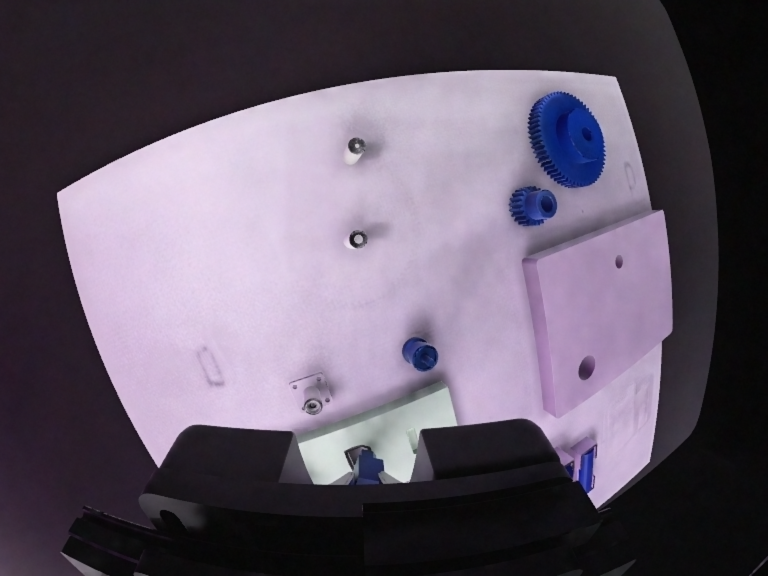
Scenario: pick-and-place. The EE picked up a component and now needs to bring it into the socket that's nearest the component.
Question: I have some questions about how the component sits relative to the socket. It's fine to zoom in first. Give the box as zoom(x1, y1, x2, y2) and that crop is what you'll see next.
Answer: zoom(320, 400, 420, 500)
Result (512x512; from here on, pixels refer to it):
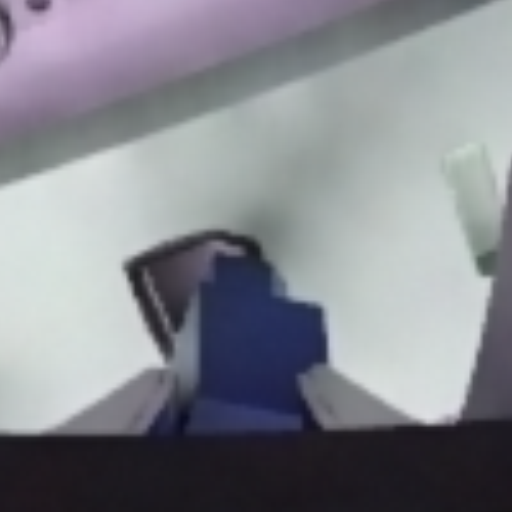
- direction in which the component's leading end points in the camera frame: [-0.06, -0.13, 0.99]
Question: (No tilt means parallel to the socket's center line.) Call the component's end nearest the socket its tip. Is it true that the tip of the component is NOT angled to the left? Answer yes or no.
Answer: yes
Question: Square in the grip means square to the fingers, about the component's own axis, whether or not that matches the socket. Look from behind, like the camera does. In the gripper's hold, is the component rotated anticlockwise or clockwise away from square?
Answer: It's rotated clockwise by 17 degrees.
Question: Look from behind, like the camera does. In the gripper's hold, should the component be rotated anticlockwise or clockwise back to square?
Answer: It should be rotated anticlockwise by 17 degrees.
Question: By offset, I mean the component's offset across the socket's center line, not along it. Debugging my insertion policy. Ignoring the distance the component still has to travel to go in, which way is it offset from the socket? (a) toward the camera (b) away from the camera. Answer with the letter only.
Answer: a
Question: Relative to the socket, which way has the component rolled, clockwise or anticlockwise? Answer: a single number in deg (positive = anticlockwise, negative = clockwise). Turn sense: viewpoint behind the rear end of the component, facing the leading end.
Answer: -33
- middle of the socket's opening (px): (218, 320)
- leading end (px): (231, 323)
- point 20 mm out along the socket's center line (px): (262, 437)
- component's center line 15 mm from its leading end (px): (232, 416)
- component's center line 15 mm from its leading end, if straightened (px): (264, 412)
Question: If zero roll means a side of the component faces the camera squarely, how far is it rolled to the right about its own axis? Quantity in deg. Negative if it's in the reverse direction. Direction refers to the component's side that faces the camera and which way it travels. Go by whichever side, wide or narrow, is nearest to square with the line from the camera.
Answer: +16
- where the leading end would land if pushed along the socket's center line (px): (220, 295)
